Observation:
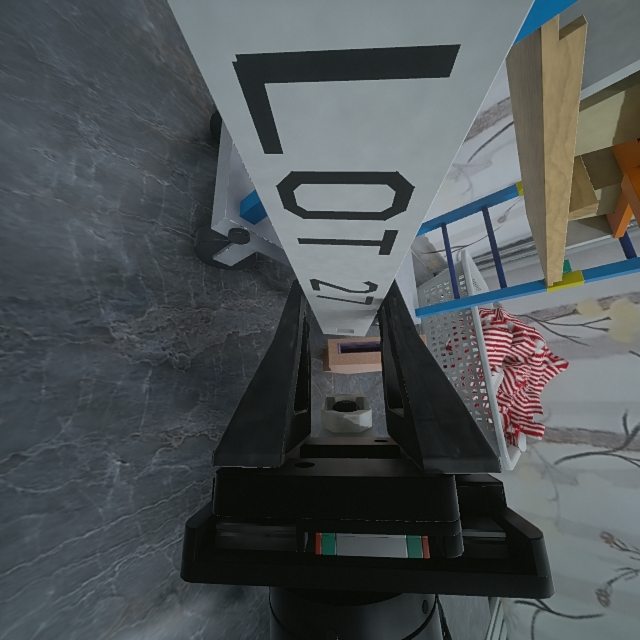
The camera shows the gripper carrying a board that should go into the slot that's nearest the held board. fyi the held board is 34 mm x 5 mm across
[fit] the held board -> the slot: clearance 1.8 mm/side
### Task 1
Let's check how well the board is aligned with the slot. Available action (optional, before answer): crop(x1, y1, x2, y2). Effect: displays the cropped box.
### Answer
crop(260, 230, 410, 380)
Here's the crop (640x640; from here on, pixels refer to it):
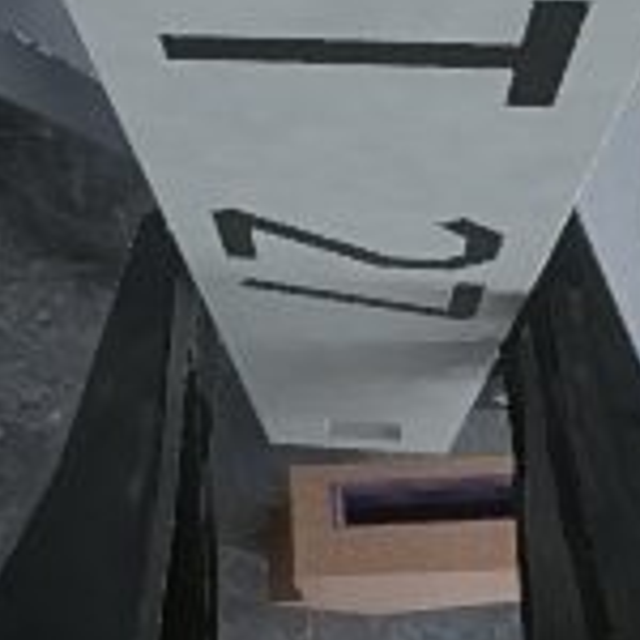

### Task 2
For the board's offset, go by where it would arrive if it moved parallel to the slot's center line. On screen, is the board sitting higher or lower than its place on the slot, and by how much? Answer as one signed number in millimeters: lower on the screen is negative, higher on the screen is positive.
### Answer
+10.8 mm

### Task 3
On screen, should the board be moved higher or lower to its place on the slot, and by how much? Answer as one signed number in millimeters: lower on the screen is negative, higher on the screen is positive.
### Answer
-10.8 mm

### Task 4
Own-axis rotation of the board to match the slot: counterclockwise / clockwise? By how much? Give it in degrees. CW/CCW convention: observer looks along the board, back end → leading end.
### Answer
7 degrees counterclockwise

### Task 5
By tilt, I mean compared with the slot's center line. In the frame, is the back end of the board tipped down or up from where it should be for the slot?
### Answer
down

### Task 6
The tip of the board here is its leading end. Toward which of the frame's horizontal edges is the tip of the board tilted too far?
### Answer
Toward the top edge

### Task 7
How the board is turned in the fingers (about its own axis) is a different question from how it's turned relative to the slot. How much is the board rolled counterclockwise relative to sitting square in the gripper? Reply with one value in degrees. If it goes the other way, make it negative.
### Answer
-6
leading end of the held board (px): (359, 435)
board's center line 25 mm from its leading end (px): (359, 411)
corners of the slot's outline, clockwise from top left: (337, 483), (529, 474), (533, 517), (339, 526)
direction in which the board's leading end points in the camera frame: [0.09, 0.21, 0.97]
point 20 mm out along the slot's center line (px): (438, 479)
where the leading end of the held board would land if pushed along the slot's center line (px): (360, 448)
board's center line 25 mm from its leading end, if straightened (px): (356, 400)
